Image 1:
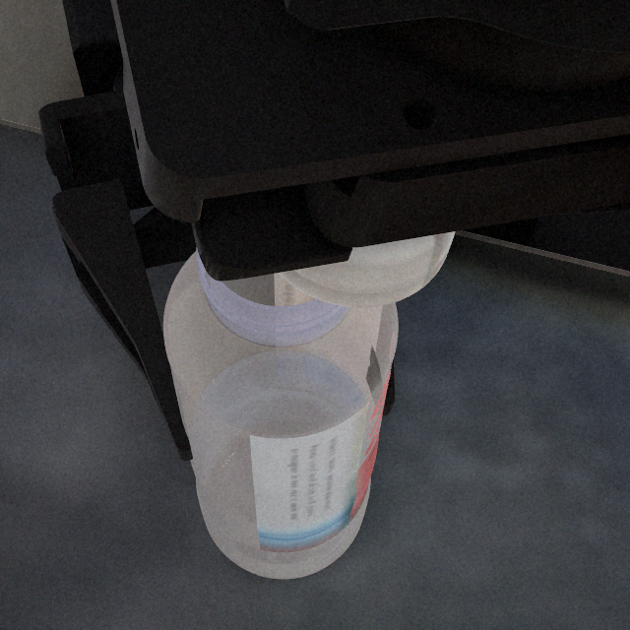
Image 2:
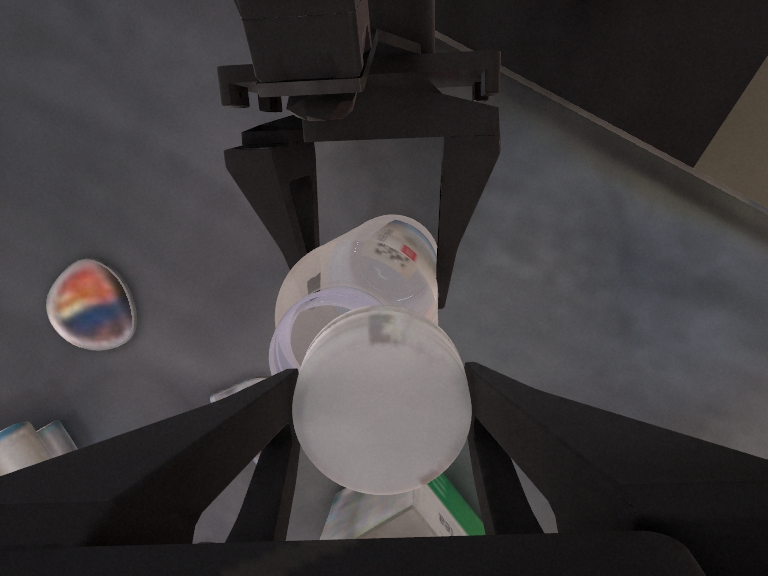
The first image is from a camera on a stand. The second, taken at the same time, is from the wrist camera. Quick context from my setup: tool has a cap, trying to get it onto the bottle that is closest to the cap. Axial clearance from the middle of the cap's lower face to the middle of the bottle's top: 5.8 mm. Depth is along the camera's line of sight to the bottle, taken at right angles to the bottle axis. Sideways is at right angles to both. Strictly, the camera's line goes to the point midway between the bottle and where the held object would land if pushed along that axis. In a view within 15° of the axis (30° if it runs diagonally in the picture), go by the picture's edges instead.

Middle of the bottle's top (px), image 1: (280, 238)
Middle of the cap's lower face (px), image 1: (351, 222)
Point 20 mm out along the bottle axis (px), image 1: (279, 188)
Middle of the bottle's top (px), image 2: (330, 363)
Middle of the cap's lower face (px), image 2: (382, 382)
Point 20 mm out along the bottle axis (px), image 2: (311, 393)
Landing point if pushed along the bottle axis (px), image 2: (385, 374)
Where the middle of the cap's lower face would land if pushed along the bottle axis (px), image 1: (350, 236)
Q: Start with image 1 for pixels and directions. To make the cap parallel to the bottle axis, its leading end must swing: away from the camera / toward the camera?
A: Away
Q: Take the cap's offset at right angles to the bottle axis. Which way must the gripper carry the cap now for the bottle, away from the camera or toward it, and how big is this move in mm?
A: Toward the camera, 1.2 mm.
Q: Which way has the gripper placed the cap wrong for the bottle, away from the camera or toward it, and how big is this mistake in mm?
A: Away from the camera, 1.2 mm.
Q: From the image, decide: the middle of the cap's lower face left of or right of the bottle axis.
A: Right
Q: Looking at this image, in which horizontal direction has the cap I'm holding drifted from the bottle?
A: To the right.
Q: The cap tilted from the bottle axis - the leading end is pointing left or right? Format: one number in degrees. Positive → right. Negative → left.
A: -6
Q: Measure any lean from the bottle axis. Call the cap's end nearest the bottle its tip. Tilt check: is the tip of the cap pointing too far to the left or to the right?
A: left
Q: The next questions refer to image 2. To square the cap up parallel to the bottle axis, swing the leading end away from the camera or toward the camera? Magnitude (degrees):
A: 3° toward
